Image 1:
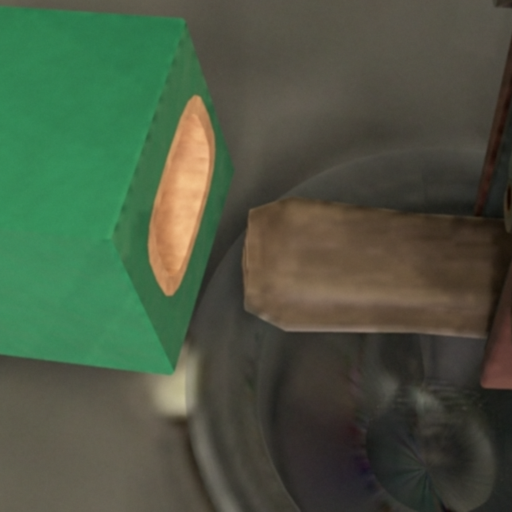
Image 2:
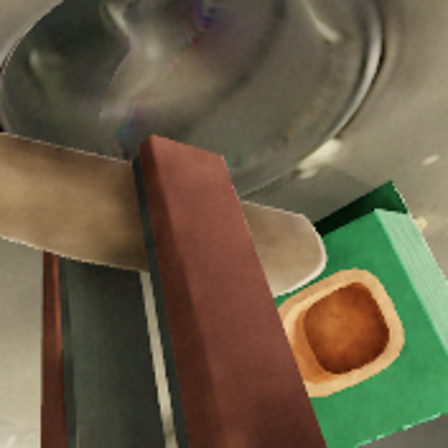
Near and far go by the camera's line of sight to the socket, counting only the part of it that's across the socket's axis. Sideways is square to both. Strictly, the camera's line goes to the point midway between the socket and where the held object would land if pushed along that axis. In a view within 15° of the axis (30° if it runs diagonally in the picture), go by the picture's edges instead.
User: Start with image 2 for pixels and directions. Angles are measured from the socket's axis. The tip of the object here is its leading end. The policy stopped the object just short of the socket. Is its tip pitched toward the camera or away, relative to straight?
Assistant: Its tip is pitched toward the camera.
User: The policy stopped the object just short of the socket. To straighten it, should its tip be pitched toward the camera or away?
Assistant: Its tip should be pitched away from the camera.
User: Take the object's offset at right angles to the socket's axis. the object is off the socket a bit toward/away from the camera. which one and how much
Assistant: away, 1.8 mm
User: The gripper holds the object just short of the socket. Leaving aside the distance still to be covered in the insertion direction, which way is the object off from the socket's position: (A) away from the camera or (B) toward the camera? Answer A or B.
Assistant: A
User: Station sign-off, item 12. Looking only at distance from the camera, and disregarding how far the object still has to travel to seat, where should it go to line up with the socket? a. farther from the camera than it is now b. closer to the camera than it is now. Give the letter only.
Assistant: b
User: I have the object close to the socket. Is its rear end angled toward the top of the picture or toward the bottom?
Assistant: Top
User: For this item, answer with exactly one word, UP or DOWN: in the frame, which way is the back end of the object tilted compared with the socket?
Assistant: UP
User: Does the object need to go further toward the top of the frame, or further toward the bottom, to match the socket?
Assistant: Further toward the bottom
